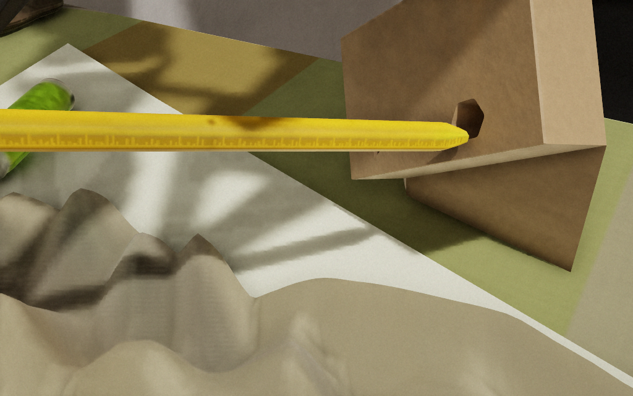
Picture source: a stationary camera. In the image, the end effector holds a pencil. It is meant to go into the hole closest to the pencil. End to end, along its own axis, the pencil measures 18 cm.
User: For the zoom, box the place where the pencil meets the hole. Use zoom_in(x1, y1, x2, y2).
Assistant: zoom_in(380, 80, 510, 210)
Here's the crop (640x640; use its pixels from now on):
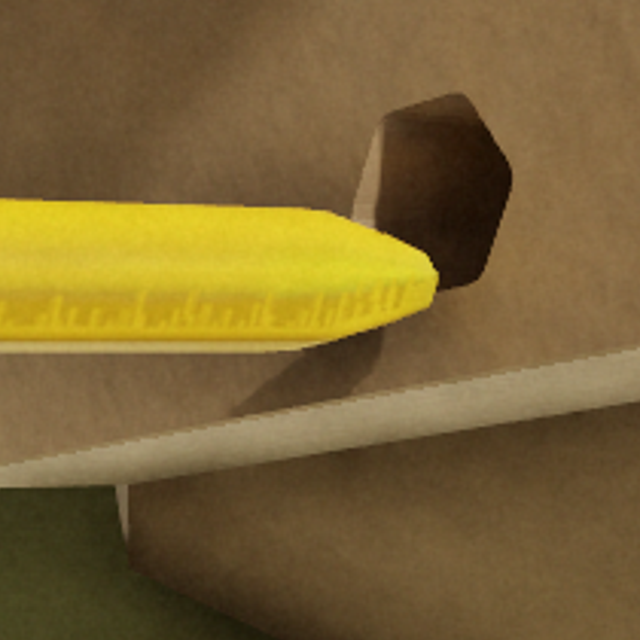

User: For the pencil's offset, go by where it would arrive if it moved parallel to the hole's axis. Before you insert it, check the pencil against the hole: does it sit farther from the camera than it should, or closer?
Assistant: Closer

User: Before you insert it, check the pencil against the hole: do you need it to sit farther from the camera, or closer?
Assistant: Farther

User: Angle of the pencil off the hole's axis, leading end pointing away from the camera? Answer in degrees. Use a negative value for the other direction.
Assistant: -6.0

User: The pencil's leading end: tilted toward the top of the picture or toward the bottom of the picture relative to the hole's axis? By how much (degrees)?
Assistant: Up, 0.9 deg

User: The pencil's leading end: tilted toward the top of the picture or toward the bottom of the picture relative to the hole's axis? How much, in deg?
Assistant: Up, 0.9 deg

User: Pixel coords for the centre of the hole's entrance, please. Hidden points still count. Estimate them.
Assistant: [429, 196]

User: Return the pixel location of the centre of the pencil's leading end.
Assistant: [421, 282]

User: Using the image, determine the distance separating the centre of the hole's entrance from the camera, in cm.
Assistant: 14.3 cm

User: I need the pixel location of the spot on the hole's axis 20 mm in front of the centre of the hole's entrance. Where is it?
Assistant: [153, 180]

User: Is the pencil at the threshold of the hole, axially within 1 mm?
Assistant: Yes

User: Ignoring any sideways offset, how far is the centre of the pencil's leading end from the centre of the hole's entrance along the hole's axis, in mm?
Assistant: 0.9 mm

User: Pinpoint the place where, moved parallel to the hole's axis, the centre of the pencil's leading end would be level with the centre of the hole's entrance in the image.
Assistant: [432, 283]
